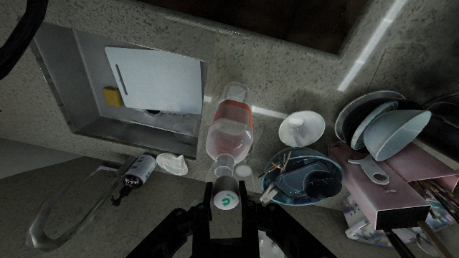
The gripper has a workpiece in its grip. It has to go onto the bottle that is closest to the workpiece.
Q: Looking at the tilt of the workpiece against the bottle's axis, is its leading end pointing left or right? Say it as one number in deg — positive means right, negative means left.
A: -6
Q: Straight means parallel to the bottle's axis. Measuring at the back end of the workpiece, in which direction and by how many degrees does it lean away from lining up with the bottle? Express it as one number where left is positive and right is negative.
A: -6°
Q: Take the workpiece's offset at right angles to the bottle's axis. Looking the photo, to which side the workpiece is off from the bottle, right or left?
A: Right
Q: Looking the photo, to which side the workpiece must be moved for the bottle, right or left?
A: Left
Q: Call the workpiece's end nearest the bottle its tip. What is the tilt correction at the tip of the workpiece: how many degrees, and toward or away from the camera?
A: 14° toward the camera
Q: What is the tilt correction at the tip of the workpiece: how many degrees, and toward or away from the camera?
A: 14° toward the camera
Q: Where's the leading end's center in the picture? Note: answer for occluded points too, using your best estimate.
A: [225, 186]
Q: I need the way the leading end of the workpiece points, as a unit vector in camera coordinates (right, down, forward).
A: [-0.03, -0.34, 0.94]
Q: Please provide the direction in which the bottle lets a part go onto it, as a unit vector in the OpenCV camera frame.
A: [0.09, -0.55, 0.83]
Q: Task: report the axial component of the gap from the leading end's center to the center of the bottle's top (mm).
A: 21.8
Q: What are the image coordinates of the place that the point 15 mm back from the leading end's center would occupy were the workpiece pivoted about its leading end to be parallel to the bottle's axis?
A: [224, 197]
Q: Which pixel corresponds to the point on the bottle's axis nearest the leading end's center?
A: [221, 186]
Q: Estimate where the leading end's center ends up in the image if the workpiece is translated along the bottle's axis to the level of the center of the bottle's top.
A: [227, 172]
